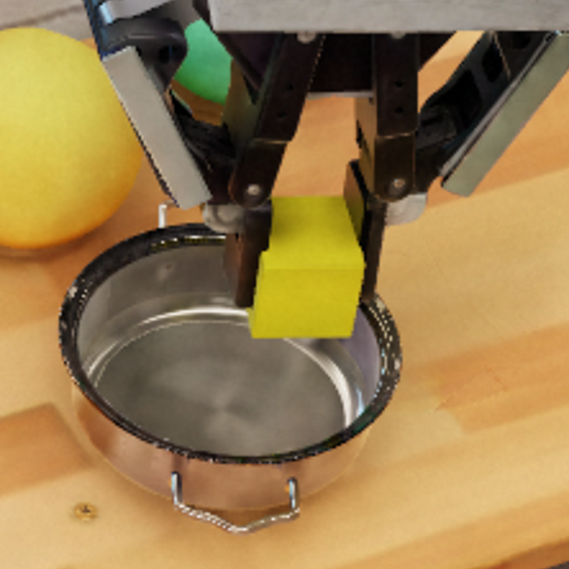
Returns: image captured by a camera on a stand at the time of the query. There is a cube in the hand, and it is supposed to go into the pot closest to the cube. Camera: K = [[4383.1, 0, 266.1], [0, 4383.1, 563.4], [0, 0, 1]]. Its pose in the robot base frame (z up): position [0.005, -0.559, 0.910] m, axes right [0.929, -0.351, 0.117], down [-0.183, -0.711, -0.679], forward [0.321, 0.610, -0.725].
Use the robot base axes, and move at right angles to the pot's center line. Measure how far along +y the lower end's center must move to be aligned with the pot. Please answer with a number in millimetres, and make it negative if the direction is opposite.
7.9
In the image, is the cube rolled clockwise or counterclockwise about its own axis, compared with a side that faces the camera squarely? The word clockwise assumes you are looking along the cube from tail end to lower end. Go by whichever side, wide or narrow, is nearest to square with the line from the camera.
counterclockwise
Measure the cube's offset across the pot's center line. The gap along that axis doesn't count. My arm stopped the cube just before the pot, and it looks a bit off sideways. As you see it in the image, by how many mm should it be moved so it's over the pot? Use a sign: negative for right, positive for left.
+16.3 mm
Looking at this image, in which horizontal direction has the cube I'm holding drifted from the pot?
To the right.
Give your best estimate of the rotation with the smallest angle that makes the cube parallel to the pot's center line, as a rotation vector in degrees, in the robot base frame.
[-1, 0, 0]
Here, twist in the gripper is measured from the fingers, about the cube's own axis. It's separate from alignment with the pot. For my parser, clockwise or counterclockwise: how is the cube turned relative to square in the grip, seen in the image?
clockwise
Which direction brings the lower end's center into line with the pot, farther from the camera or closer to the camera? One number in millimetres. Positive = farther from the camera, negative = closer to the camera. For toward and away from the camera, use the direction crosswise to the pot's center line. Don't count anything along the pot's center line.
0.5
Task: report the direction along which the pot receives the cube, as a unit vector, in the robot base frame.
[0.00, 0.00, -1.00]
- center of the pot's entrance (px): (231, 339)
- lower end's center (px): (294, 303)
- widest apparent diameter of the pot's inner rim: 332 px
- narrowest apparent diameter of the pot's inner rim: 229 px
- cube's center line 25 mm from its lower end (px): (305, 240)
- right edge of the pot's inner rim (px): (395, 366)
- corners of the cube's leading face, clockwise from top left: (237, 268), (336, 267), (351, 338), (251, 340)
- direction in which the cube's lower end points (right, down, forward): [-0.12, 0.67, 0.73]
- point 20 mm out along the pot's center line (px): (238, 289)
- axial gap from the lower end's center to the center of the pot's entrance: 18.8 mm
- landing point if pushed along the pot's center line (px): (286, 350)
